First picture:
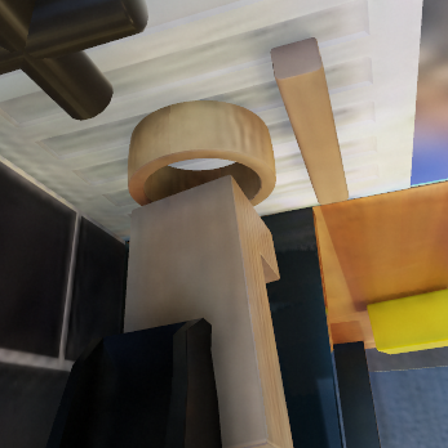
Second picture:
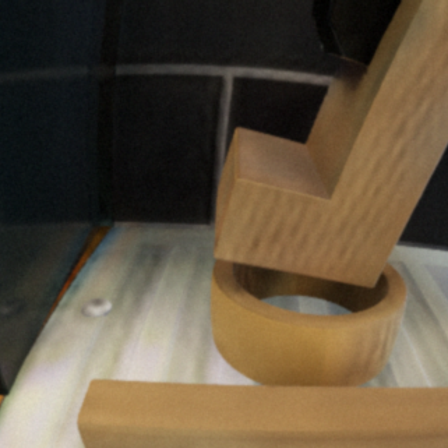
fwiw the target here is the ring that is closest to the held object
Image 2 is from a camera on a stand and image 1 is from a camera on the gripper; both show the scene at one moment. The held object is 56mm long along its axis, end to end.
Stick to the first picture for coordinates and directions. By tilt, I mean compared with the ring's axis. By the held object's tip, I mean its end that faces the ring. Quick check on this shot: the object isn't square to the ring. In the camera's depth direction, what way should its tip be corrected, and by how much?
Toward the camera, 12°
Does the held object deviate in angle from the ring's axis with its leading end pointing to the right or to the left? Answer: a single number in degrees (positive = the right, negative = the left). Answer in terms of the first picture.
-1
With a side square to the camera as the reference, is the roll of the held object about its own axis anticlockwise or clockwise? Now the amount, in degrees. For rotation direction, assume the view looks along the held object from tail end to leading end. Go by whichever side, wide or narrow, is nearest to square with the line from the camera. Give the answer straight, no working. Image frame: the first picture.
anticlockwise, 23°
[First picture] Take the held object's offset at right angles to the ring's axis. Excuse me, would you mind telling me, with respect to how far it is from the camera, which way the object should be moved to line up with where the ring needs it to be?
Nearer the camera
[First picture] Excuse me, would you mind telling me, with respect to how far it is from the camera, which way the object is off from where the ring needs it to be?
Too far from the camera
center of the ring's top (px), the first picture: (202, 188)
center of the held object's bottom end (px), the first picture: (204, 221)
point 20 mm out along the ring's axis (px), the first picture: (206, 260)
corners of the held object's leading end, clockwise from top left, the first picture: (130, 209), (230, 172), (271, 232), (184, 260)
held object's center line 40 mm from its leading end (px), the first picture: (216, 378)
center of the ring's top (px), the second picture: (311, 273)
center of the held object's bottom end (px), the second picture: (288, 235)
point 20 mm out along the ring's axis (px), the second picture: (326, 178)
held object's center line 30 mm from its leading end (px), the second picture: (346, 91)
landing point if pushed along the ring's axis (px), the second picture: (284, 267)
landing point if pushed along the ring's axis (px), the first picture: (203, 197)
